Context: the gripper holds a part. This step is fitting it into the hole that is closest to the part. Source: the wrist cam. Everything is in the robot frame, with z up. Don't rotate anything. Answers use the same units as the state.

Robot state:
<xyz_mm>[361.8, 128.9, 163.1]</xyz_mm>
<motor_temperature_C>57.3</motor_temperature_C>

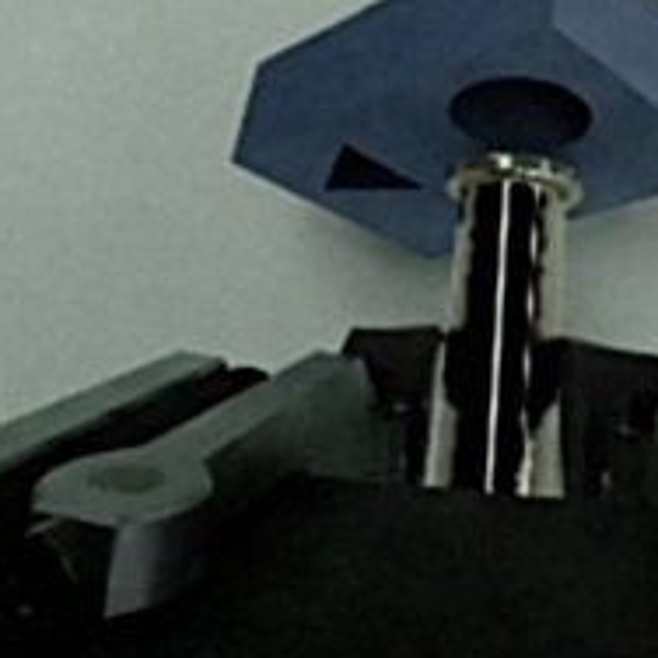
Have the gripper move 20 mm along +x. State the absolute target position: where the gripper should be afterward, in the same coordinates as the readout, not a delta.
[381.8, 128.9, 163.1]
